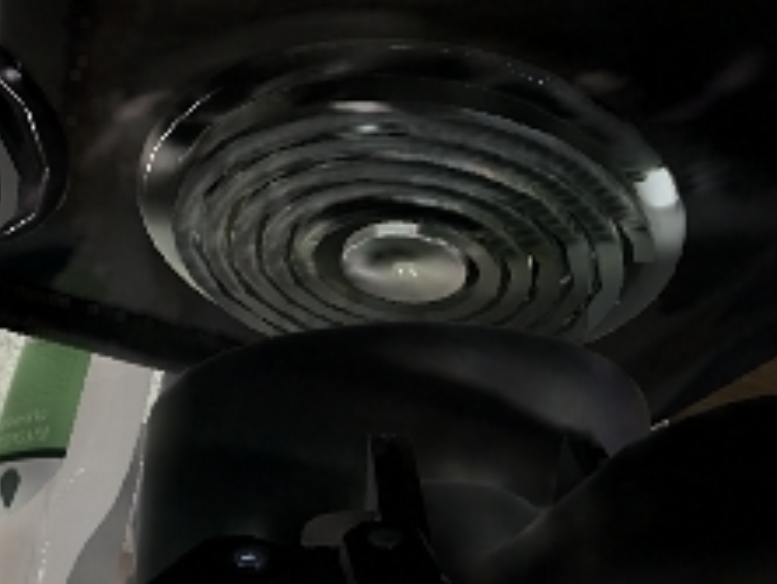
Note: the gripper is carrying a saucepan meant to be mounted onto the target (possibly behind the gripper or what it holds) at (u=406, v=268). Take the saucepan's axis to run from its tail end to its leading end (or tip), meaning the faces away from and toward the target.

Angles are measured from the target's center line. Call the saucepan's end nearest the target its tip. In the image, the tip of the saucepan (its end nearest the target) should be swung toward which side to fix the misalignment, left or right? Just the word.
right
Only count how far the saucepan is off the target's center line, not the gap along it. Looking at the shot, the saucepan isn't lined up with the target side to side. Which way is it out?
Right
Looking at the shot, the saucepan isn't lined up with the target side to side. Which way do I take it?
Left
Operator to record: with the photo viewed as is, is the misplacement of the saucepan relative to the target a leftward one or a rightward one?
Rightward
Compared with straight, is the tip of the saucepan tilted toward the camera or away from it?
The tip is tilted 4° toward the camera.
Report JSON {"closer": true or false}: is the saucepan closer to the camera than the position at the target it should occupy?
{"closer": false}
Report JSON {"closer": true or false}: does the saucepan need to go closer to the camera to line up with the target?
{"closer": true}
